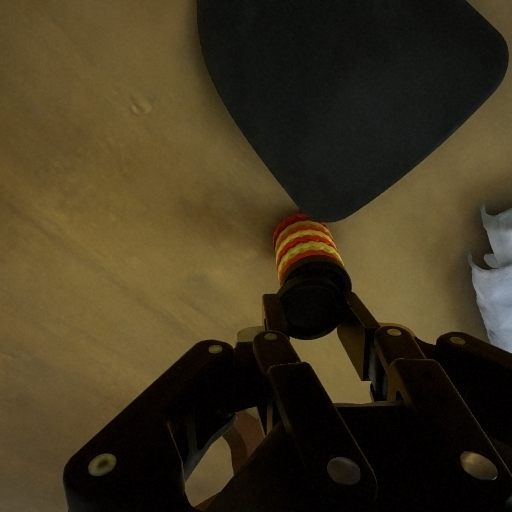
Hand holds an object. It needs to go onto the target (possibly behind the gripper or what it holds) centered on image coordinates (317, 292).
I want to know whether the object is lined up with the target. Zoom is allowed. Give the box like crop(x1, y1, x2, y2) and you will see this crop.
crop(240, 250, 400, 410)
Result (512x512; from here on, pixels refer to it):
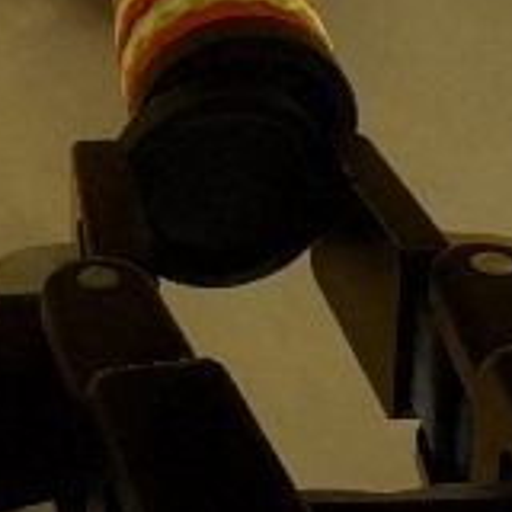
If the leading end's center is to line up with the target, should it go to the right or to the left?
right
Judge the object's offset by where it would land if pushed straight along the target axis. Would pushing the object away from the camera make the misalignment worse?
Yes
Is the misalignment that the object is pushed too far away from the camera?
Yes
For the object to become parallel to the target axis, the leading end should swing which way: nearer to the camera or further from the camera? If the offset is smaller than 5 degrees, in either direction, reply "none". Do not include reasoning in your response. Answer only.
none
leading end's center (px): (215, 172)
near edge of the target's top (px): (220, 41)
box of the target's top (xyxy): [134, 37, 359, 225]
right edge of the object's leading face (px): (321, 141)
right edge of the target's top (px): (358, 104)
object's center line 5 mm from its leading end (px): (222, 192)
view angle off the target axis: 36 degrees
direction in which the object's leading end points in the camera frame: [-0.06, -0.42, 0.90]
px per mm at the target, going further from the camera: 5.8
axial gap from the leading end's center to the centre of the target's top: 2.2 mm
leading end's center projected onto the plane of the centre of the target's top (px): (213, 163)
